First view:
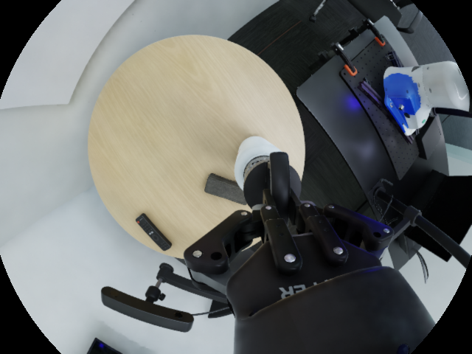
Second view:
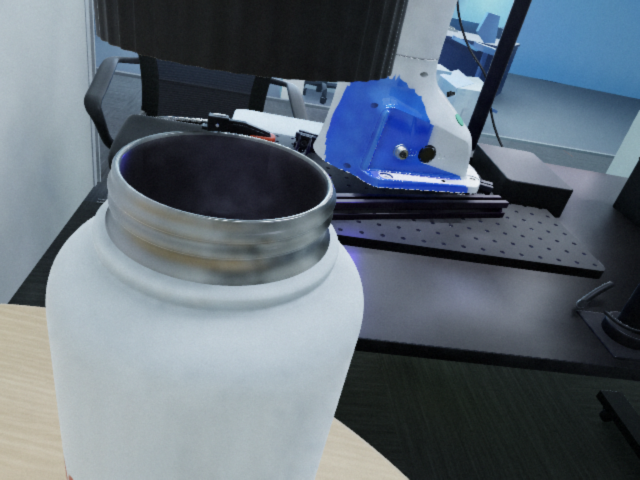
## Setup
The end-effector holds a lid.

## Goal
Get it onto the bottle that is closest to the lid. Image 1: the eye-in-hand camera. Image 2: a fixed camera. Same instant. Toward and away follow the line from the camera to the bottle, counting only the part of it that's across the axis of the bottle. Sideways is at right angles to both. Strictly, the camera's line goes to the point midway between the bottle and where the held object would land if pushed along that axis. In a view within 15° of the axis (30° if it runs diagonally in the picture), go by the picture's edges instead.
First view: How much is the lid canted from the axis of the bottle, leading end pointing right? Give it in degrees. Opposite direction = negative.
-1.6
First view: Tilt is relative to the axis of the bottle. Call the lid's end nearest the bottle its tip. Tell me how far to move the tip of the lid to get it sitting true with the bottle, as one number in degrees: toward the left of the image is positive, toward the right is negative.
-1.6°
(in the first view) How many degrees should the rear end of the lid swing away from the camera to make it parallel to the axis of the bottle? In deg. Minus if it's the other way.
3.4
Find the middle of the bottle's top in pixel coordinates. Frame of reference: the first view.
(264, 178)
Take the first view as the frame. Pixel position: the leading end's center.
(270, 185)
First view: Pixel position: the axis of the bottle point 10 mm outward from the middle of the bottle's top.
(265, 180)
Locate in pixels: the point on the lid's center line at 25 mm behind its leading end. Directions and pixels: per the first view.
(273, 191)
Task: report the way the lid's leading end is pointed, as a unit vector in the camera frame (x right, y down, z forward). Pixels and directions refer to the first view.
[0.05, -0.23, 0.97]
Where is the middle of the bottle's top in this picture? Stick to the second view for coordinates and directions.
(229, 168)
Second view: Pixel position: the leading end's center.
(251, 50)
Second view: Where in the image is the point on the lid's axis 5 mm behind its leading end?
(253, 28)
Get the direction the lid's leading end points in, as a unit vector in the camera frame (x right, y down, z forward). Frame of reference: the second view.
[-0.14, 0.88, 0.46]
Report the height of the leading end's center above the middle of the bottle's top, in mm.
29.8
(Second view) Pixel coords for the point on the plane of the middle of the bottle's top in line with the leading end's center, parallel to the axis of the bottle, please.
(238, 164)
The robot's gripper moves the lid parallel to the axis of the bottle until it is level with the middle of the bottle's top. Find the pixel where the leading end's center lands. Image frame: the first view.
(267, 177)
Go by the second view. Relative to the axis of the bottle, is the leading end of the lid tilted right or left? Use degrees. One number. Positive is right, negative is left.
2.4
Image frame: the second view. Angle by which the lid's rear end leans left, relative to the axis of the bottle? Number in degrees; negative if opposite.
2.4
